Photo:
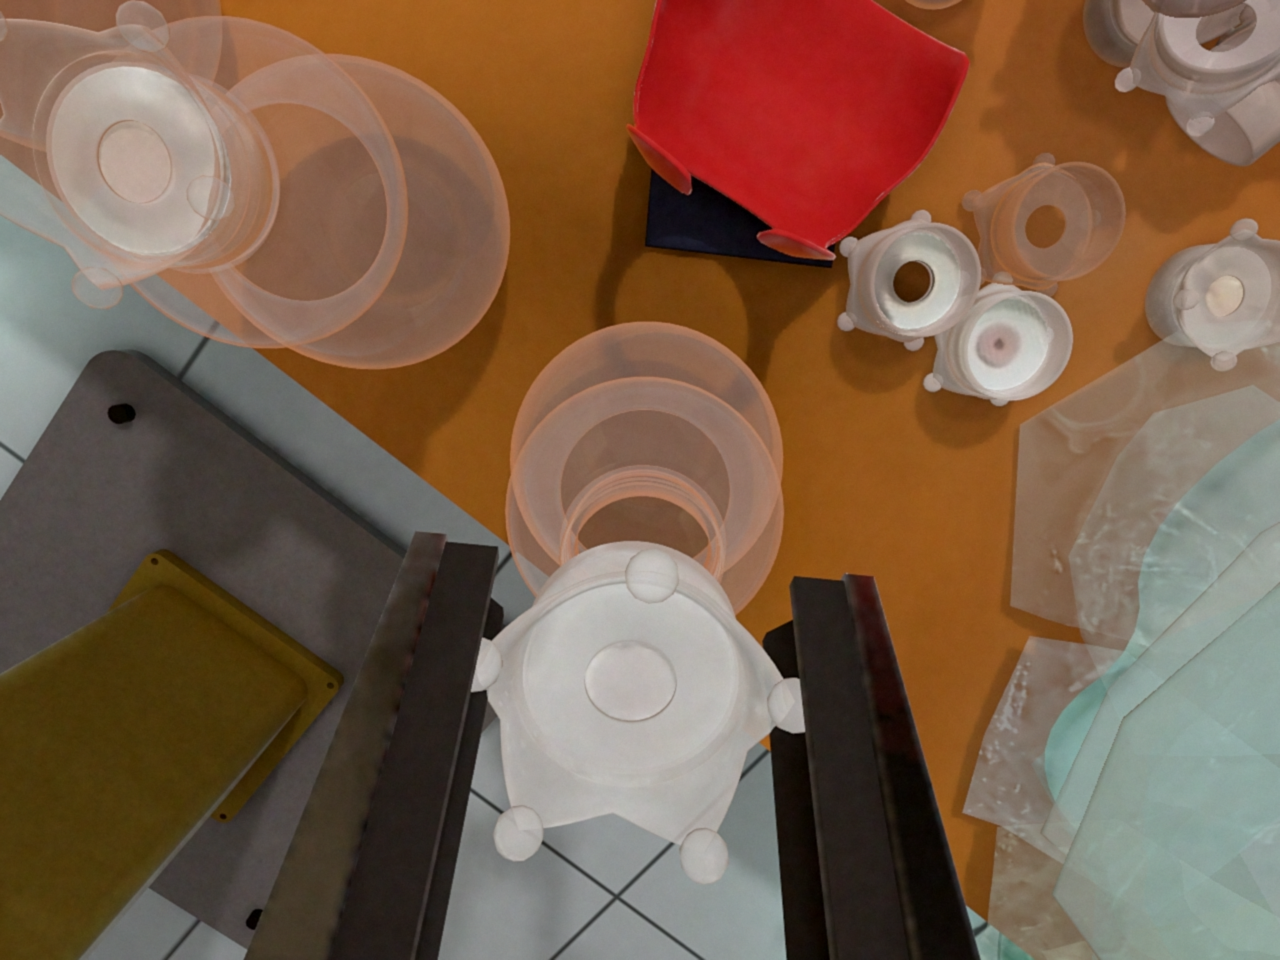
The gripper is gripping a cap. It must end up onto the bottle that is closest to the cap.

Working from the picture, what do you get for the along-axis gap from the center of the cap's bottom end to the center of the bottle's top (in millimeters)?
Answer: 31.7
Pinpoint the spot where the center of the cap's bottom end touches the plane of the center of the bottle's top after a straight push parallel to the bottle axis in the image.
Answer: (636, 575)
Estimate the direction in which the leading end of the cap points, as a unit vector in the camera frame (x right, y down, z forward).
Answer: [0.01, -0.23, 0.97]
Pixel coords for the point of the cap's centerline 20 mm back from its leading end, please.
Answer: (629, 699)
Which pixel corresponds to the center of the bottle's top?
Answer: (641, 564)
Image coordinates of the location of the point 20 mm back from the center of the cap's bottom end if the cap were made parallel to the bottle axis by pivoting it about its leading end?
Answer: (628, 701)
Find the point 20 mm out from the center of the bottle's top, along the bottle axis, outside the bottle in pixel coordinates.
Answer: (639, 601)
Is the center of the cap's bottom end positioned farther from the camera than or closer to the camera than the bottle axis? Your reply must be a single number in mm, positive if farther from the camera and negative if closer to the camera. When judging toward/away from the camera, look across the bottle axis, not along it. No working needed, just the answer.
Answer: 2.7
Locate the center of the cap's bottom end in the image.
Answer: (632, 641)
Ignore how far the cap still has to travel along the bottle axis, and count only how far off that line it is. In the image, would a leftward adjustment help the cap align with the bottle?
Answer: No
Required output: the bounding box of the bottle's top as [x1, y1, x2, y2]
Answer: [560, 488, 721, 638]
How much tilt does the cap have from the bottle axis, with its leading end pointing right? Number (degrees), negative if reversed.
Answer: -1
